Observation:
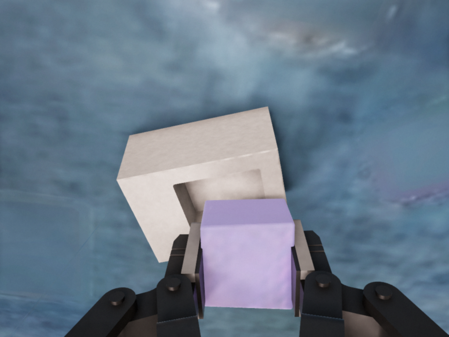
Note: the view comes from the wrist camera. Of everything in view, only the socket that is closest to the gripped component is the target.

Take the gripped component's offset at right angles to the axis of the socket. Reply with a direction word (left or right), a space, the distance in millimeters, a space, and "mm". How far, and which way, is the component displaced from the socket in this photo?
right 9.5 mm
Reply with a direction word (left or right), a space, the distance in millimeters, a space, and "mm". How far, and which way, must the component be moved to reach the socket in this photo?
left 9.5 mm
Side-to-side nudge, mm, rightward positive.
-9.5 mm
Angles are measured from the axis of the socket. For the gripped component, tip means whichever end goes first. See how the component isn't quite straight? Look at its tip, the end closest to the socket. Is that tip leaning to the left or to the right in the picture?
Right
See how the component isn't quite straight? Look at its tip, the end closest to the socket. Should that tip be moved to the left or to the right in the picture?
Left
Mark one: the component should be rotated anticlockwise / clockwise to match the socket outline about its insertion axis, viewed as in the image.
anticlockwise
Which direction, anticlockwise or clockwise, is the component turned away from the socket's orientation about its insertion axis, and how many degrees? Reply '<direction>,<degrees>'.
clockwise,10
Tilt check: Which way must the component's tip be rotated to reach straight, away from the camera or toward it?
The tip must be rotated 27° toward the camera.
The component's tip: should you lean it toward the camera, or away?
toward
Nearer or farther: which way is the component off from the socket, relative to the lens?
Farther
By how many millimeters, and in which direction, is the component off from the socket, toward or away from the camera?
2.7 mm away from the camera
